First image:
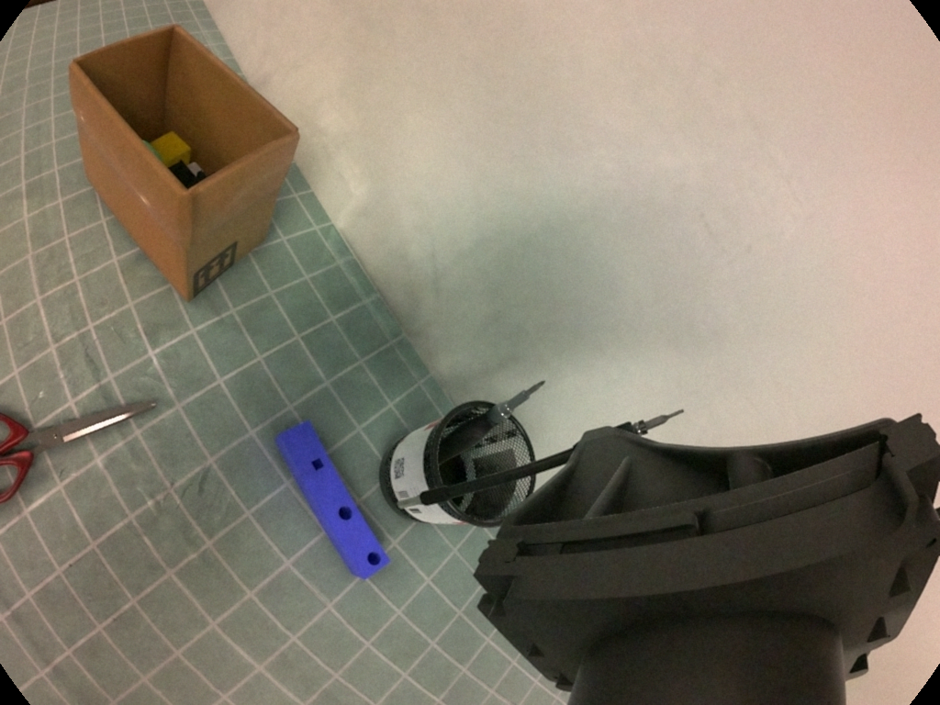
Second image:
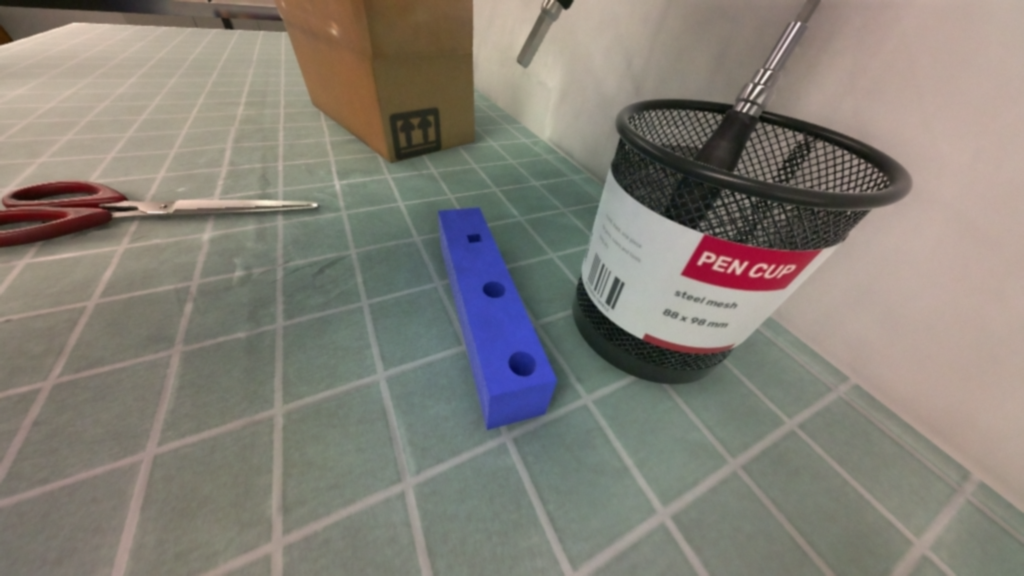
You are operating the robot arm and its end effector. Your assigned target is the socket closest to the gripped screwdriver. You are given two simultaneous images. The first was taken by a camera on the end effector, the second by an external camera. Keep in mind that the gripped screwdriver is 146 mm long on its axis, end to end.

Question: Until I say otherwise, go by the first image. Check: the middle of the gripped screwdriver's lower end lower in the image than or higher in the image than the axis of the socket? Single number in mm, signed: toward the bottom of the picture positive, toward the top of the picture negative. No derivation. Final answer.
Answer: -4
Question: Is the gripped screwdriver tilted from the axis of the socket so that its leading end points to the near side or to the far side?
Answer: Near side
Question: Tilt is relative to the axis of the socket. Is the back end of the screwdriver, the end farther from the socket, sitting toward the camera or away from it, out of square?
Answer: Away from it
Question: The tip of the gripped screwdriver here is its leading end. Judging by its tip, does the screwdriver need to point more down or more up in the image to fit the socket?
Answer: up
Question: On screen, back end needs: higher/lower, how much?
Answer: Lower, 8°
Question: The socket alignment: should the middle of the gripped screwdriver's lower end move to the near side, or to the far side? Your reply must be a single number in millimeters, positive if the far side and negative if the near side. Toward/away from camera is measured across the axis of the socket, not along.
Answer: -2
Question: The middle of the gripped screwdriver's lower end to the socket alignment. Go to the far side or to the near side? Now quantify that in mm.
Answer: Near side, 2 mm
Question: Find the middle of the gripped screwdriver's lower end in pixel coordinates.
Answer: [399, 504]
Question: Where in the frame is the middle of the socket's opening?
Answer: [345, 513]
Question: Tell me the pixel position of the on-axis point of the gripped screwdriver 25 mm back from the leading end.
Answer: [438, 494]
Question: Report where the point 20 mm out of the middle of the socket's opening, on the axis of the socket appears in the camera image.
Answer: [354, 513]
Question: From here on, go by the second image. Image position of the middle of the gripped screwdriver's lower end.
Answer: [521, 65]
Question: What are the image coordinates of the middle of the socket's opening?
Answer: [494, 289]
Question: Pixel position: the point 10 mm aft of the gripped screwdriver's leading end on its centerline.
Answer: [542, 26]
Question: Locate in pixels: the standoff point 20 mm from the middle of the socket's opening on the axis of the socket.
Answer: [496, 254]
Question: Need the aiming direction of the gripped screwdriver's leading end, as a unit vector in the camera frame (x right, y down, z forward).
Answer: [-0.54, 0.64, 0.54]
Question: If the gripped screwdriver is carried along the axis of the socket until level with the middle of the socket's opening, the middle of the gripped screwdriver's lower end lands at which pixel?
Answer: [501, 284]
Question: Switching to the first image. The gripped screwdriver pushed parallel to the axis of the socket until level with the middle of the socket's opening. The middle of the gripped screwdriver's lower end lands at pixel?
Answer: [348, 507]
